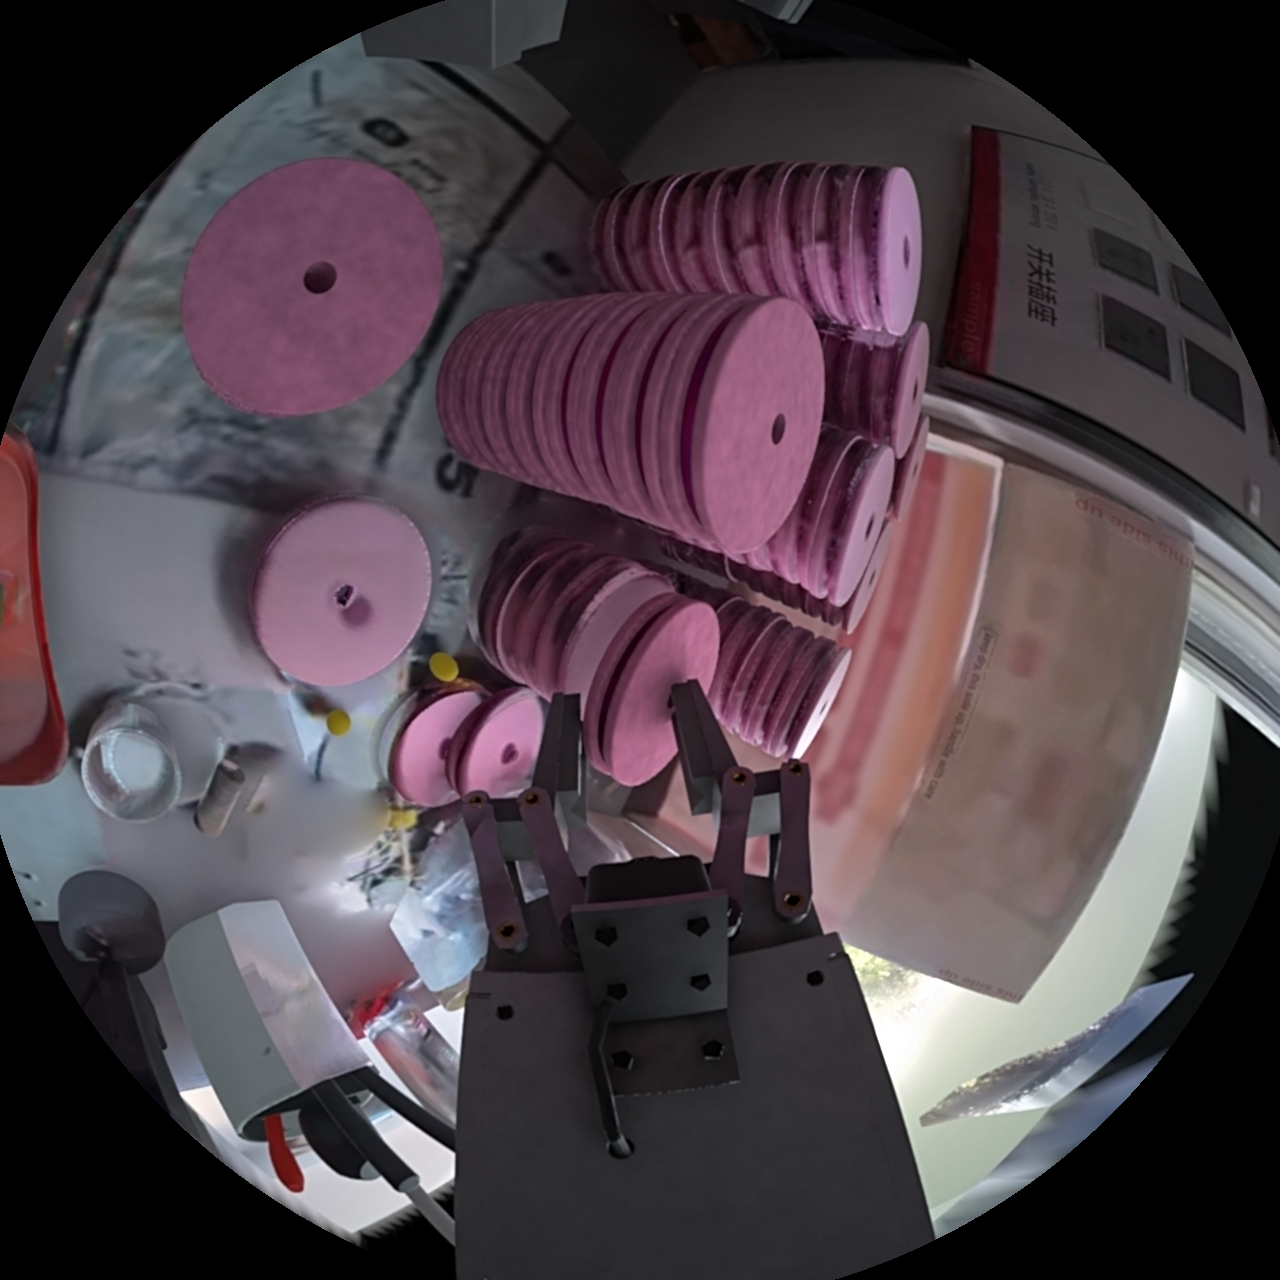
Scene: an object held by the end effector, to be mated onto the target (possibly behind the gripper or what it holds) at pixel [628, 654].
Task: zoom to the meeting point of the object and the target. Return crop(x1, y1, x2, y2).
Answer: crop(430, 480, 790, 840)
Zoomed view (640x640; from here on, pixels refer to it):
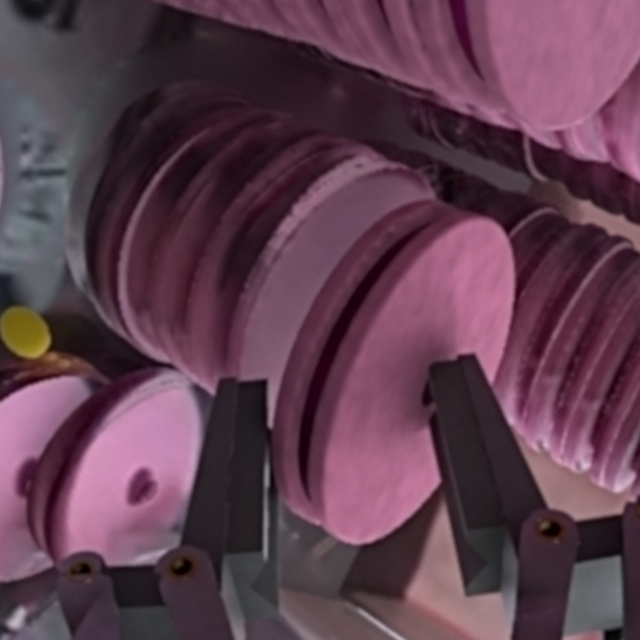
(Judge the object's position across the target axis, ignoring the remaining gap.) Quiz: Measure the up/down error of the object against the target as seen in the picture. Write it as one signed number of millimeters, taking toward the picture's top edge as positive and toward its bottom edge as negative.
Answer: -8.5 mm
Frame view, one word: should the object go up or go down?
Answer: up
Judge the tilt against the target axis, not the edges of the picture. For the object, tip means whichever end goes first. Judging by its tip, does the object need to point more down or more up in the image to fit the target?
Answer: up
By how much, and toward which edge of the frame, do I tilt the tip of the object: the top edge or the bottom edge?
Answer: 6° toward the top edge
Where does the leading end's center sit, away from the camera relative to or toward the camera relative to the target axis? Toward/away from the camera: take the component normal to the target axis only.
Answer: toward
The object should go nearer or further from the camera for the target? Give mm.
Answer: Further, 16.1 mm.
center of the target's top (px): (352, 310)
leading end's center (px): (381, 363)
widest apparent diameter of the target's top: 305 px
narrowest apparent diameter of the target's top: 157 px
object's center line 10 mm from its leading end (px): (413, 378)
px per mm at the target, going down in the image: 3.5
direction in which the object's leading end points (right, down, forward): [-0.82, -0.33, 0.47]
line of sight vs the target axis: 60°
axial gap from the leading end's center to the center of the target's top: 24.8 mm
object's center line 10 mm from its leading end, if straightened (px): (411, 381)
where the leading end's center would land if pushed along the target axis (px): (311, 321)
